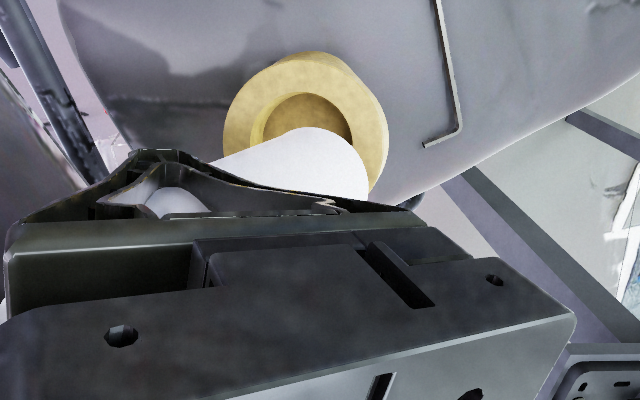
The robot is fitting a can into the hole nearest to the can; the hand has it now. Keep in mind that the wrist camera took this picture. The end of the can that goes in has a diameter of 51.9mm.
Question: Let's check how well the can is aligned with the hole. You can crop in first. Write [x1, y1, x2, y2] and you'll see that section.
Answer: [170, 50, 480, 360]
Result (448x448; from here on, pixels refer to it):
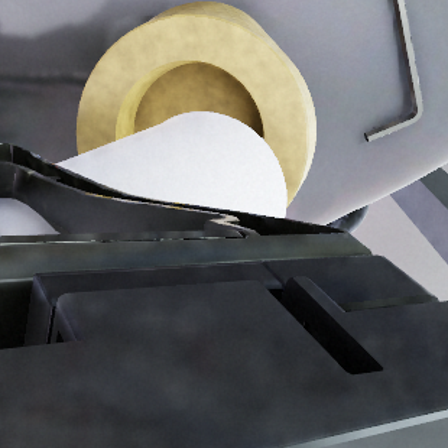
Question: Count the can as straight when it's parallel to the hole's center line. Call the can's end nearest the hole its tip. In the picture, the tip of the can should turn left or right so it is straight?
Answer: left
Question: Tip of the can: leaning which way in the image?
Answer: Right
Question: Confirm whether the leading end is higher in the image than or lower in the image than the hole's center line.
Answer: Lower
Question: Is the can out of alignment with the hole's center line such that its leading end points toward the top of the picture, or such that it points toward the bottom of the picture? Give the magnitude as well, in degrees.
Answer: Up, 7 degrees
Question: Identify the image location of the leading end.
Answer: (208, 193)
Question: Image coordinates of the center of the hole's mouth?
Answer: (188, 138)
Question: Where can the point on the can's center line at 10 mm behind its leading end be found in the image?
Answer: (195, 201)
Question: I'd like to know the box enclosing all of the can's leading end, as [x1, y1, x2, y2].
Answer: [135, 111, 287, 269]
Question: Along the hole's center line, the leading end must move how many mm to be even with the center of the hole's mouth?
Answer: 20.8 mm
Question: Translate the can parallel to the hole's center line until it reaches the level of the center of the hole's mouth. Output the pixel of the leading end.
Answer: (221, 183)
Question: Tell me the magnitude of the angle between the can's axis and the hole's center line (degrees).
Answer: 12 degrees
